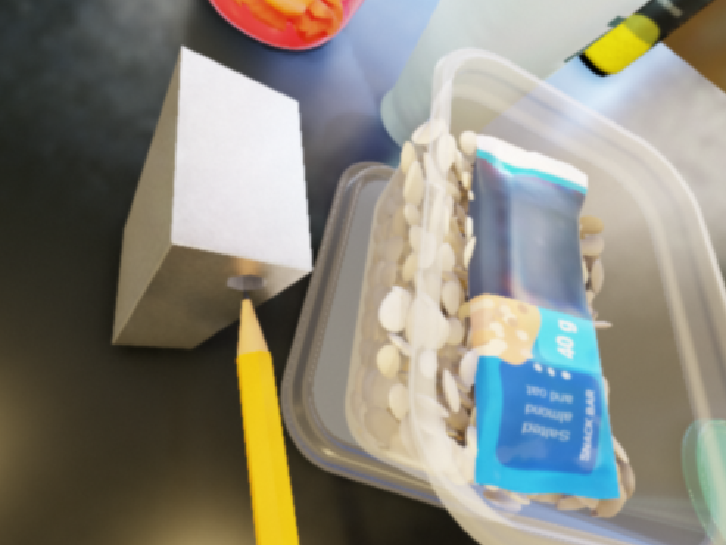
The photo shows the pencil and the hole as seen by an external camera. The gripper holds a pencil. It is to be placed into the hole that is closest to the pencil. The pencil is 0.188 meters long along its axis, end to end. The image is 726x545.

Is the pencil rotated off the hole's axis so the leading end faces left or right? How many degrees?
6 degrees left
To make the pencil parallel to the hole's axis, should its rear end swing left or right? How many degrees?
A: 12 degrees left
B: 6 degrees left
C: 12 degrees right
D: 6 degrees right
B
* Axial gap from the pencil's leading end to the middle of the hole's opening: 0.7 mm
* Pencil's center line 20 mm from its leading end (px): [255, 373]
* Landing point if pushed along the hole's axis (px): [244, 287]
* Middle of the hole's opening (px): [246, 283]
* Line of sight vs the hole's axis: 68 degrees
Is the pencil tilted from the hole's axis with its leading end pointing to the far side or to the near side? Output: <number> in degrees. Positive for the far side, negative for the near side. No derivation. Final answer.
3
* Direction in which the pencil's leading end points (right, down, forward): [-0.16, -0.92, 0.36]
